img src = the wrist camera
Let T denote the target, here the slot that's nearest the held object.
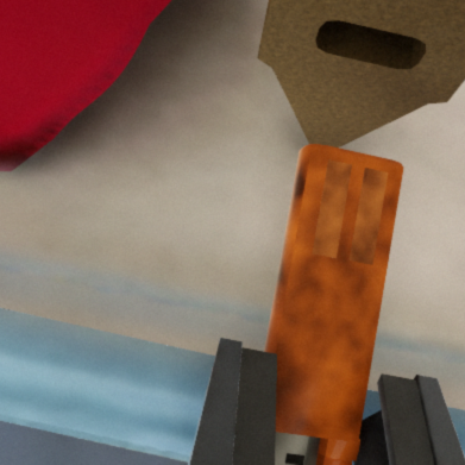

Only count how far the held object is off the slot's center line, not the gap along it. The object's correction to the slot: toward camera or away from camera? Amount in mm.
Toward camera, 9 mm.

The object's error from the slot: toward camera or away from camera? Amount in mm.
Away from camera, 9 mm.

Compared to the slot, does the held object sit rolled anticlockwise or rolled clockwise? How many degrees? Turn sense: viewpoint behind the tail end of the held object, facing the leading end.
clockwise, 8°
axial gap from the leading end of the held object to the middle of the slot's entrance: 24 mm
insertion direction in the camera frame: [0.19, -0.91, 0.36]
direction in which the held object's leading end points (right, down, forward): [0.18, -0.98, 0.06]

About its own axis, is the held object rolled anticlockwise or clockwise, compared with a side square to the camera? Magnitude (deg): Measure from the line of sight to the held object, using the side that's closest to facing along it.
clockwise, 19°
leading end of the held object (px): (352, 155)

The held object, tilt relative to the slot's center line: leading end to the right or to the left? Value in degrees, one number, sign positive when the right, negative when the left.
1

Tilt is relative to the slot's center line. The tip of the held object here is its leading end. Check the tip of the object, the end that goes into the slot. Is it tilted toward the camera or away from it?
Toward the camera

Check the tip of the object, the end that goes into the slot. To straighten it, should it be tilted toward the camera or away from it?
Away from it

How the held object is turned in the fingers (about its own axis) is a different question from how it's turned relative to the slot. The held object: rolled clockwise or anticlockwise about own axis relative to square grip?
clockwise
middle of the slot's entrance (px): (369, 45)
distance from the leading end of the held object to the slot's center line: 9 mm
